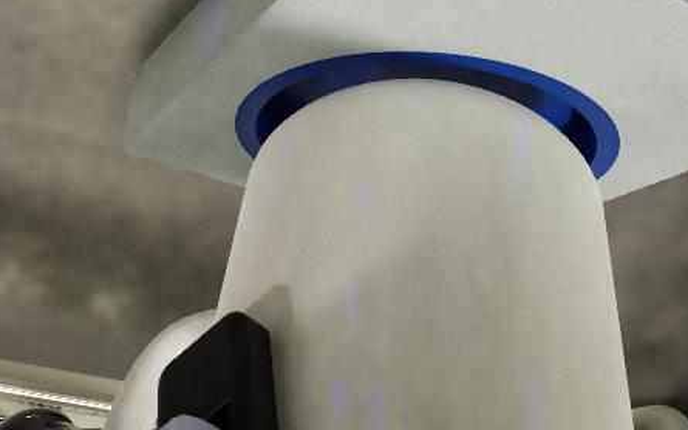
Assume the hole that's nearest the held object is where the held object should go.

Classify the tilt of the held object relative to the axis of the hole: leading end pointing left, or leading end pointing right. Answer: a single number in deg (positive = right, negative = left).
1
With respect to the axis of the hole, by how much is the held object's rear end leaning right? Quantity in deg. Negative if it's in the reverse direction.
-1
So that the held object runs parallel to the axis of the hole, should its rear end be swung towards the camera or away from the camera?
Away
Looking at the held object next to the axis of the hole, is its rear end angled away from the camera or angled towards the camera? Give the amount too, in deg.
23 degrees towards
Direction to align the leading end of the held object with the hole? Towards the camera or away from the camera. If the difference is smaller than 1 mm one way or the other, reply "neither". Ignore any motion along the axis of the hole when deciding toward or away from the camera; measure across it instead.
Away
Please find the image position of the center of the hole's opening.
(422, 146)
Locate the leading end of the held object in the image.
(420, 205)
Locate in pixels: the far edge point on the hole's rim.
(418, 207)
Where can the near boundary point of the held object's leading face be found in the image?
(429, 74)
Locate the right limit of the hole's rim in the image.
(594, 157)
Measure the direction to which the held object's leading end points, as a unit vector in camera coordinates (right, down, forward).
[0.15, -0.65, 0.75]
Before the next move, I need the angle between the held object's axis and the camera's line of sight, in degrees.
46
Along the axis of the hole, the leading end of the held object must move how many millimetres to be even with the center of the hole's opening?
18 mm
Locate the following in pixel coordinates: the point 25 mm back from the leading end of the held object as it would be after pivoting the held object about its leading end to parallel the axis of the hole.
(414, 306)
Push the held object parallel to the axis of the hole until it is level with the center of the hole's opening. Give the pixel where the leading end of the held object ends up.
(424, 139)
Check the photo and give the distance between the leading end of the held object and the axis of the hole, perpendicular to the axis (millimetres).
5
